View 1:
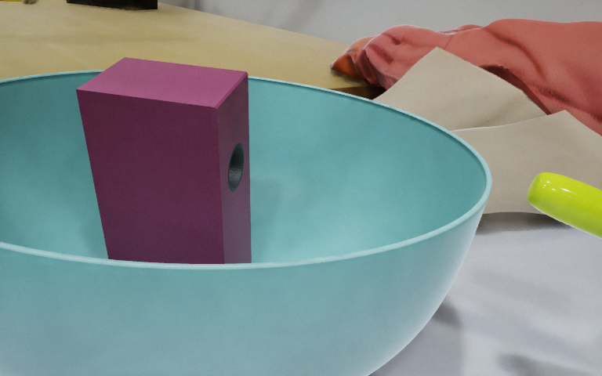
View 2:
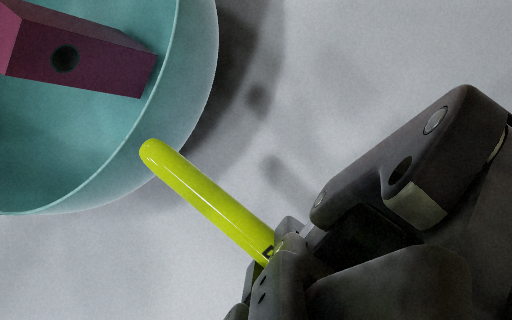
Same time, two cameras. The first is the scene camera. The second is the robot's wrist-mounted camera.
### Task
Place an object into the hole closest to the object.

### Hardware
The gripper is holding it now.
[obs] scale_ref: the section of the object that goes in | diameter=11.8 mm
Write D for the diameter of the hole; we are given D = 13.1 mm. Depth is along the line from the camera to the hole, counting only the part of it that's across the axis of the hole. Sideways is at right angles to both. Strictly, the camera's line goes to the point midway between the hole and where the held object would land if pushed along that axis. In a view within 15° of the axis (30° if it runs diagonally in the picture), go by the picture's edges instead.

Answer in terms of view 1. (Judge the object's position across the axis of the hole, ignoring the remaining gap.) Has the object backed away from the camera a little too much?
No
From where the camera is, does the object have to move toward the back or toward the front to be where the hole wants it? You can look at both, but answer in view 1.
back
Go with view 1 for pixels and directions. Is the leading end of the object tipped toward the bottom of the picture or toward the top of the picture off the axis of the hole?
Up
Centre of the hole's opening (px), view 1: (236, 167)
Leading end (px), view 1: (532, 186)
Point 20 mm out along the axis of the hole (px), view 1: (299, 177)
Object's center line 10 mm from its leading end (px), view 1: (568, 201)
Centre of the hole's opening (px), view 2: (65, 58)
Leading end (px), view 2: (146, 146)
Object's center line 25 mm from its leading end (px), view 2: (193, 185)
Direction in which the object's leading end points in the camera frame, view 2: [-0.76, -0.58, 0.30]
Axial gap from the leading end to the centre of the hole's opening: 0.085 m
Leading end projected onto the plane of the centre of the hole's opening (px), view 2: (45, 59)
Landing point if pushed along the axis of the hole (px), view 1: (232, 143)
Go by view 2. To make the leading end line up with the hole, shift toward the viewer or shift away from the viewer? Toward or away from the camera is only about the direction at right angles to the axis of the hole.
Away
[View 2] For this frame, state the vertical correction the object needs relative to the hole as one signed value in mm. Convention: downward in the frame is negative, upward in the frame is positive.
+6 mm
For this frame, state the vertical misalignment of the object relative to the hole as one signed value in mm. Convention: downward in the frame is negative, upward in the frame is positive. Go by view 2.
-6 mm
